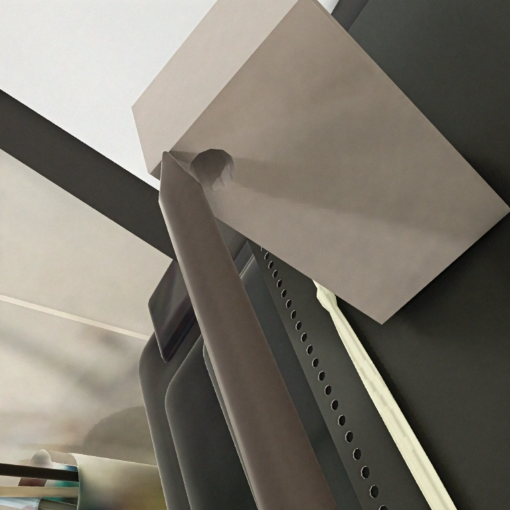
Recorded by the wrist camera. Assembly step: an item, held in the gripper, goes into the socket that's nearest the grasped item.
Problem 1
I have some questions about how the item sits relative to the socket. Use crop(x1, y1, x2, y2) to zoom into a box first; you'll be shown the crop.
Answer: crop(30, 20, 290, 280)
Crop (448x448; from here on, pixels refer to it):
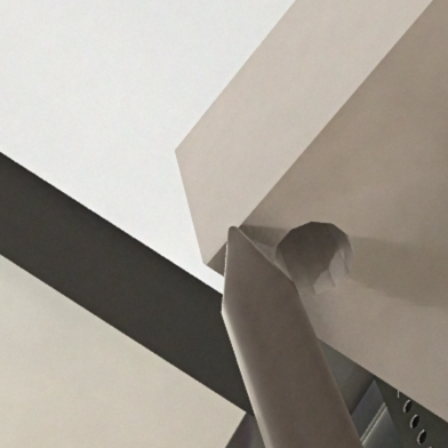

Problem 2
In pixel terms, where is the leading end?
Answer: [232, 228]

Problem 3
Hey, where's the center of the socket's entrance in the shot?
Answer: [314, 258]

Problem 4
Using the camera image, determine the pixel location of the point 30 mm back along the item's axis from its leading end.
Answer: [297, 401]

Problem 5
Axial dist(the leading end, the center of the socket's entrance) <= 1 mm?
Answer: Yes

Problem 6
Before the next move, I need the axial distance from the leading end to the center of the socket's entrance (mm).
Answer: 1 mm

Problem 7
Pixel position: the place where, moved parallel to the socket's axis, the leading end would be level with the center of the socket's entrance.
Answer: [231, 226]

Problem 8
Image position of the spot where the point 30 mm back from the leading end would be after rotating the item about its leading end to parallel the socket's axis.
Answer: [279, 376]

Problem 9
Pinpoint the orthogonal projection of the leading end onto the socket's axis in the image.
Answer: [315, 260]

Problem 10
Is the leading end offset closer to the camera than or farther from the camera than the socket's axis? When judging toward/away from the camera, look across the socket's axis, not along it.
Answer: Closer

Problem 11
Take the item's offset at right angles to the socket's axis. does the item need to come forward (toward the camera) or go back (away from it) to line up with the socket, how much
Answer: back, 8 mm

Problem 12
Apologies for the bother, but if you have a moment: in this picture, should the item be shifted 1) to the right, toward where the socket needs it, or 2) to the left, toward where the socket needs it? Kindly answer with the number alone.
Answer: 1

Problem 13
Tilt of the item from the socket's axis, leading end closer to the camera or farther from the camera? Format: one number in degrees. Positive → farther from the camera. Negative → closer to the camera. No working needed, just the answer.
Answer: -6.9

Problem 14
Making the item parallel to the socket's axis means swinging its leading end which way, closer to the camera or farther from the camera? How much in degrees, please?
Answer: Farther, 6.9 deg

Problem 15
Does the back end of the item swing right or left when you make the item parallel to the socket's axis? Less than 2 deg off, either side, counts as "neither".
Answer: neither
